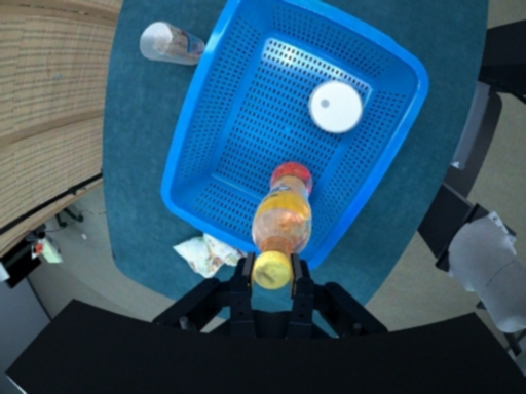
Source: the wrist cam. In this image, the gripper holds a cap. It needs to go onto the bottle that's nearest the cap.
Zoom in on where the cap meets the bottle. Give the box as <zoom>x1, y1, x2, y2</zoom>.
<zoom>230, 210, 340, 320</zoom>
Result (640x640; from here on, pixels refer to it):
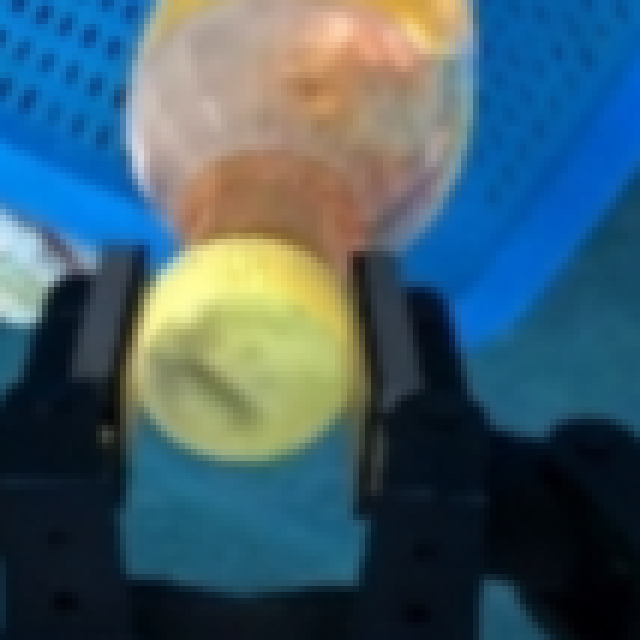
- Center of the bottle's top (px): x=259, y=280
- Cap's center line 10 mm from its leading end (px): x=245, y=365
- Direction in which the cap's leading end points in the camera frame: [0.04, -0.28, 0.96]
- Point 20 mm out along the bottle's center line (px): x=242, y=364
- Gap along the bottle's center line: 16.8 mm
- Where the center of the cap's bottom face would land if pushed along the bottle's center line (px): x=260, y=257

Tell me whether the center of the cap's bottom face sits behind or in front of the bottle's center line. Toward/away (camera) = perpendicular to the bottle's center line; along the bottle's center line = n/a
In front

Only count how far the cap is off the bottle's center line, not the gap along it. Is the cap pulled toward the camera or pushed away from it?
pulled

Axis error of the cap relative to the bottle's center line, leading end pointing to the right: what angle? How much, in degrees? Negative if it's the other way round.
-6

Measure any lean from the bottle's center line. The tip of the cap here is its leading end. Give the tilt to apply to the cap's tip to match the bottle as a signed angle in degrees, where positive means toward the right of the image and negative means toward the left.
+6°

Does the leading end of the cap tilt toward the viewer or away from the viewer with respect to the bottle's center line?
Away

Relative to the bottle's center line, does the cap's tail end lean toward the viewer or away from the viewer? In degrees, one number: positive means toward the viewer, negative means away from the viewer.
9
